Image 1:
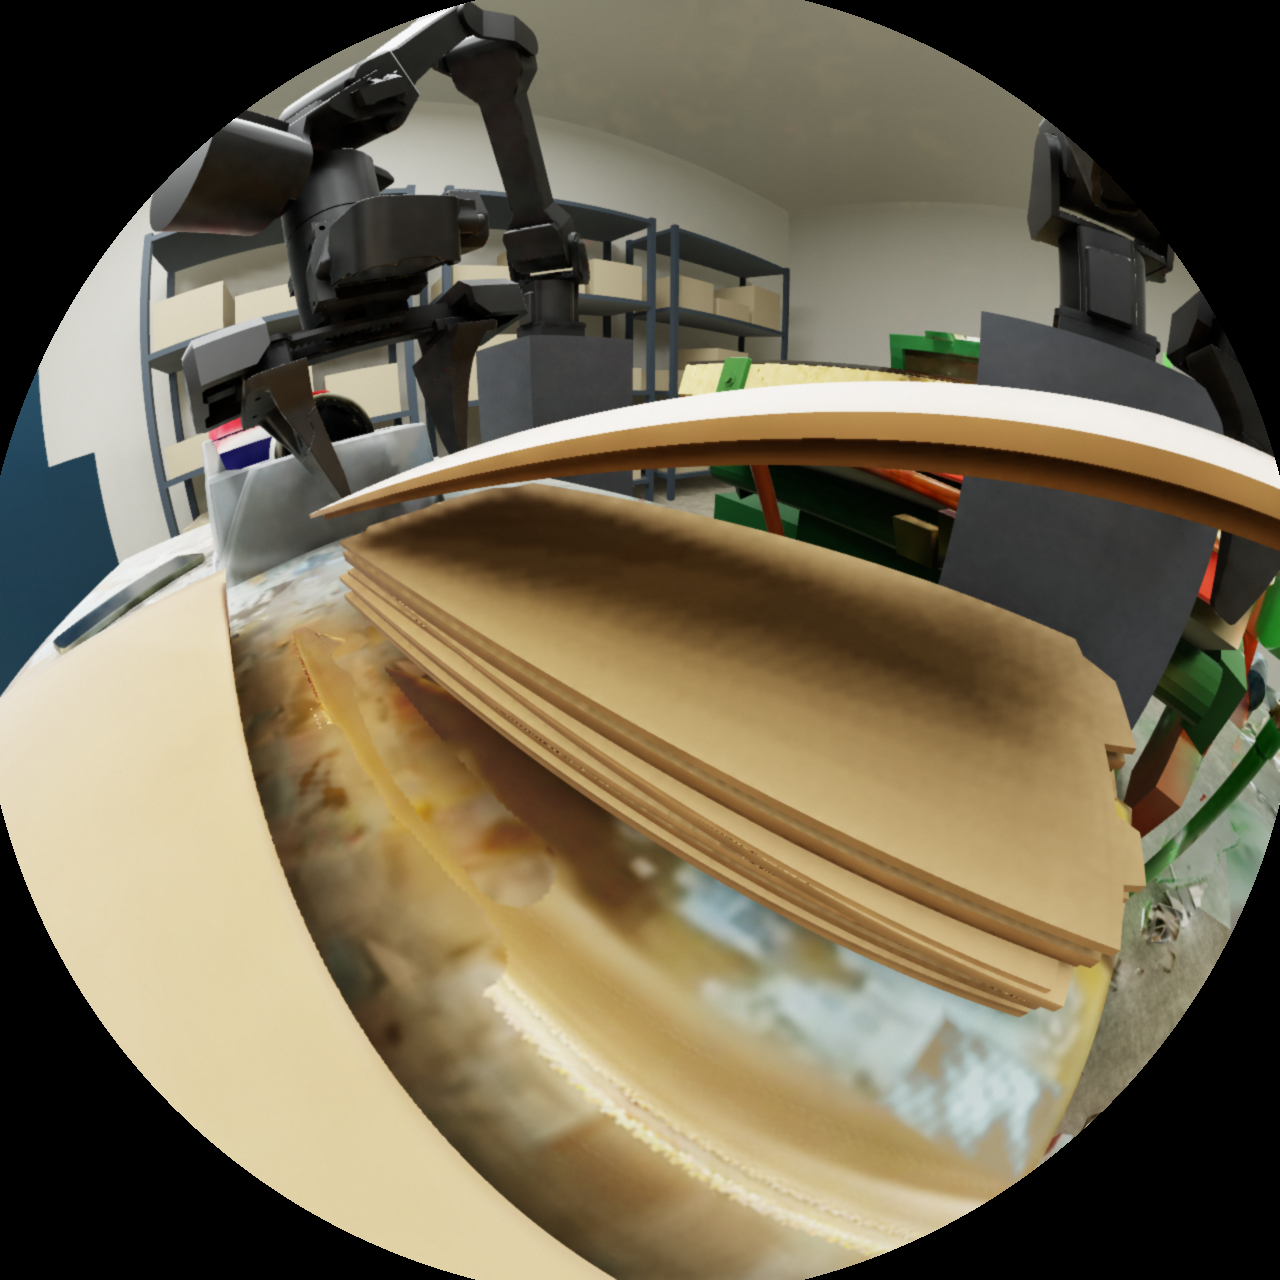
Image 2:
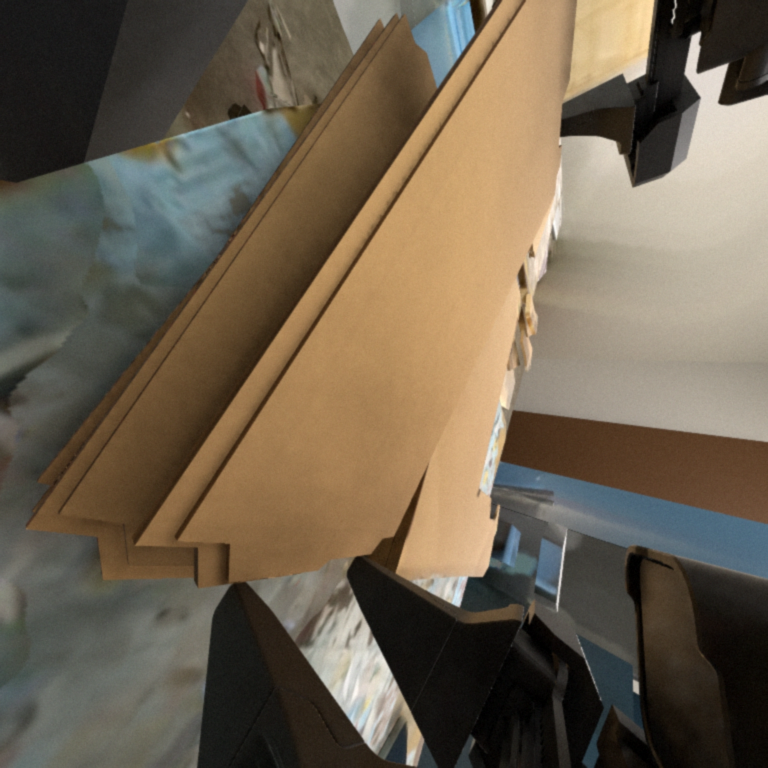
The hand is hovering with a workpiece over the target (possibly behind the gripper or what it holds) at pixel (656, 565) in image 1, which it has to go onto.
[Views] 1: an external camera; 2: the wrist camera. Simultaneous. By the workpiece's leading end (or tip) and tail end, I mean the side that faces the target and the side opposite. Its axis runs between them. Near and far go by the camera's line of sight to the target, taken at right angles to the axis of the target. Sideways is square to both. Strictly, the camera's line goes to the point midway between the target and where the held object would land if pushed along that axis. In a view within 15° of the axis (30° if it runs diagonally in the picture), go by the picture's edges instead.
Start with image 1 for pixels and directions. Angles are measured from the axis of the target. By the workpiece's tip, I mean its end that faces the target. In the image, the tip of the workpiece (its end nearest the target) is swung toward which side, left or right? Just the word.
right
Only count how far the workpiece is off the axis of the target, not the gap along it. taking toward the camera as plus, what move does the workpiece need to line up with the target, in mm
-8.6 mm
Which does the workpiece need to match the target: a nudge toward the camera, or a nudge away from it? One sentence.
It needs a nudge away from the camera.
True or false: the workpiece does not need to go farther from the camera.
False
